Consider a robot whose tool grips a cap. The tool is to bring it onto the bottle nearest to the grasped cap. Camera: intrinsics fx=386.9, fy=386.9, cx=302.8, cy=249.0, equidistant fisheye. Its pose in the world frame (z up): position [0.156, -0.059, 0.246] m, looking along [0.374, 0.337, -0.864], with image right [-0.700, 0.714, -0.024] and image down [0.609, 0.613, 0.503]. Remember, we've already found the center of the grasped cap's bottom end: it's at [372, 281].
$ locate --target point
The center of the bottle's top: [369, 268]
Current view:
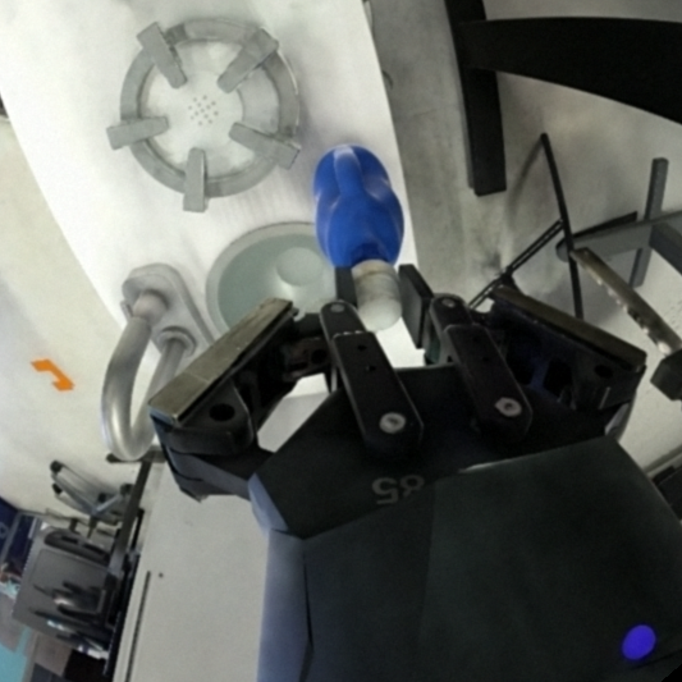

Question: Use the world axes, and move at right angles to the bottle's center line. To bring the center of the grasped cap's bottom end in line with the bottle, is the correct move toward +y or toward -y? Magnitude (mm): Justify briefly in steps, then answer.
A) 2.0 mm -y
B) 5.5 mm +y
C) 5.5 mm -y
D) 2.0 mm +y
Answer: Move to the right ≈ 0.2 mm, along [-0.87, 0.50, 0.00]
Move away from the viewer ≈ 2.2 mm, along [0.50, 0.87, 0.00]
y: 0.2 × 0.5 + 2.2 × 0.87 = 2.0 mm
=> D
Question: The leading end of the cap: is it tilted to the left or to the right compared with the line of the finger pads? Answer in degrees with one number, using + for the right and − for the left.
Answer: 1
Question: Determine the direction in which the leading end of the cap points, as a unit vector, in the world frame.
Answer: [0.01, 0.00, -1.00]
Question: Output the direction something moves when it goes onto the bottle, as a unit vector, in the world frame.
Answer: [0.00, 0.00, -1.00]
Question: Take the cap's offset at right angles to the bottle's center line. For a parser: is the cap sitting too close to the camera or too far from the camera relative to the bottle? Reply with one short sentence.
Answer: It is too close to the camera.
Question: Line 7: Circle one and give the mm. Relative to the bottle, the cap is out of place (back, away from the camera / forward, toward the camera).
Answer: Forward, toward the camera, 2.2 mm
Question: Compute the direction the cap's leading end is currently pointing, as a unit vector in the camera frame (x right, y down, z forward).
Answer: [0.01, -0.50, 0.87]
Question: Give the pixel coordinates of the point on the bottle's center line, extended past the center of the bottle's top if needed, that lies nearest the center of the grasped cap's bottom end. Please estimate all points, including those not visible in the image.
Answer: [373, 285]
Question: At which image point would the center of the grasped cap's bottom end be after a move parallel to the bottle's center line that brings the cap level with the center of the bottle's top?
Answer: [368, 264]
